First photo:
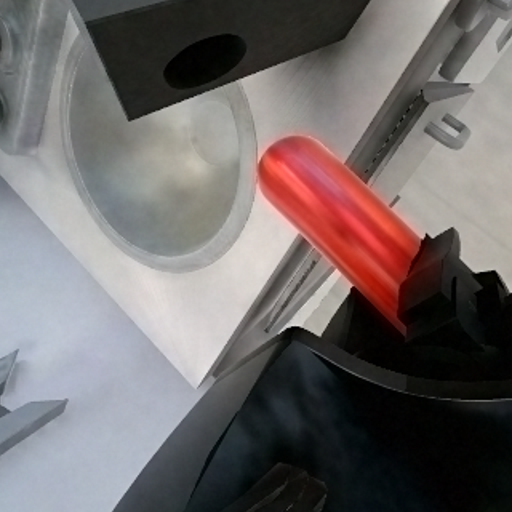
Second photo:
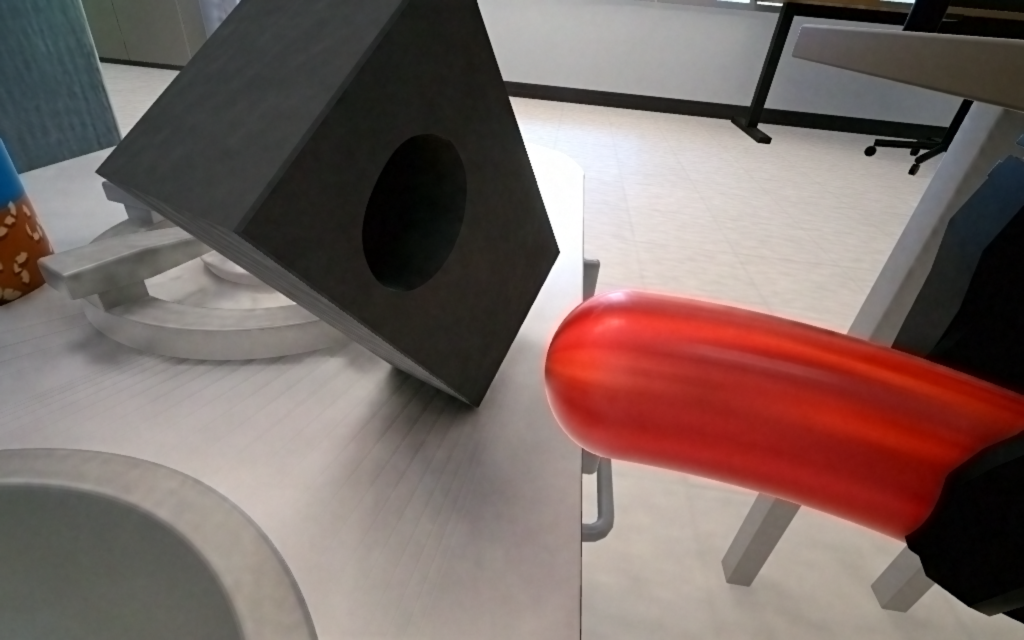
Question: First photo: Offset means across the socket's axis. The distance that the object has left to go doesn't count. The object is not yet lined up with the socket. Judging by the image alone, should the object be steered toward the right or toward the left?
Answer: Toward the left
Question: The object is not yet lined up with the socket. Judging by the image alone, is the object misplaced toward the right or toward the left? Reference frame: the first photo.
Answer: Toward the right
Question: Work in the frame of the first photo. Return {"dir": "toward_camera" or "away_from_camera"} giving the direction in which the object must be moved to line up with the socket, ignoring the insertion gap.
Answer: {"dir": "toward_camera"}
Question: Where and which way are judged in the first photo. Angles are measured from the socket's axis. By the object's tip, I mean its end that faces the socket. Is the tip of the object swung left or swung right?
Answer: It's swung left.
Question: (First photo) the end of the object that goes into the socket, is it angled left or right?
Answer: left
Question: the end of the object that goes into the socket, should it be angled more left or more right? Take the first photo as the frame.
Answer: right
